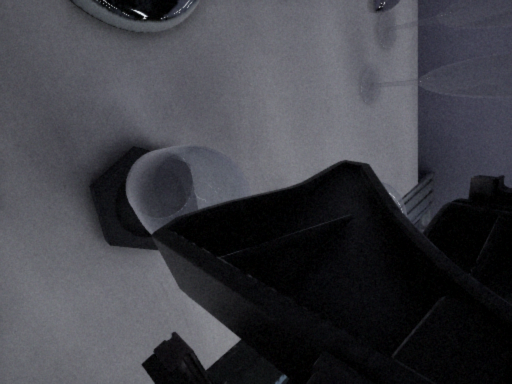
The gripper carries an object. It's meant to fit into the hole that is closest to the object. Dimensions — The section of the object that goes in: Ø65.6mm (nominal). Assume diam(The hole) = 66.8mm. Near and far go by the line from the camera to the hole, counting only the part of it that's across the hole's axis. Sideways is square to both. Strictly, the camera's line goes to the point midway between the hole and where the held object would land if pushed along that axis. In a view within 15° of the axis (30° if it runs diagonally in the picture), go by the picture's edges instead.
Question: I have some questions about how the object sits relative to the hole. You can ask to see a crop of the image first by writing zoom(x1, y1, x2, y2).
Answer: zoom(30, 60, 240, 270)
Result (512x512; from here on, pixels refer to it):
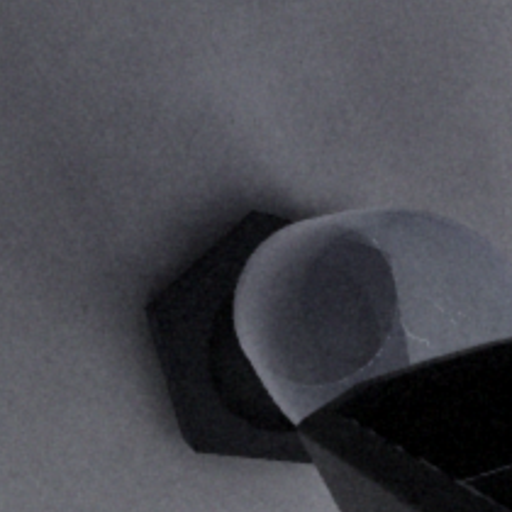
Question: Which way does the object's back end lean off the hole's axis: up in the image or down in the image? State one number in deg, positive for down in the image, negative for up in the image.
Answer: 0
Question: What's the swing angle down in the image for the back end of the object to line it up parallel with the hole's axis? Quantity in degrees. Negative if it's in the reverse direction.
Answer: 0
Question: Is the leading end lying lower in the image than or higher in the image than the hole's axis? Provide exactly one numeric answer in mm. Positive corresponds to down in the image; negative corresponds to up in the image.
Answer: -17.3
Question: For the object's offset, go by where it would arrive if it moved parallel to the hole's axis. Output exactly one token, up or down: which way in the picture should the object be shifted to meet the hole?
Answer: down
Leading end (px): (322, 305)
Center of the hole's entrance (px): (299, 346)
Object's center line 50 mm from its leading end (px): (389, 333)
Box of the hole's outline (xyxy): [206, 258, 379, 432]
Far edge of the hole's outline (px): (370, 377)
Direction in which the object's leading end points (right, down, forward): [-0.64, -0.19, 0.74]
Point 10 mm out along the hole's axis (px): (310, 352)
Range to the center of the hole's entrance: 30.3 cm
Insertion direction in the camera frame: [-0.65, -0.18, 0.74]
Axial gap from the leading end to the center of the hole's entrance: 16.4 mm
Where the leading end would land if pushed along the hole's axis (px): (303, 298)
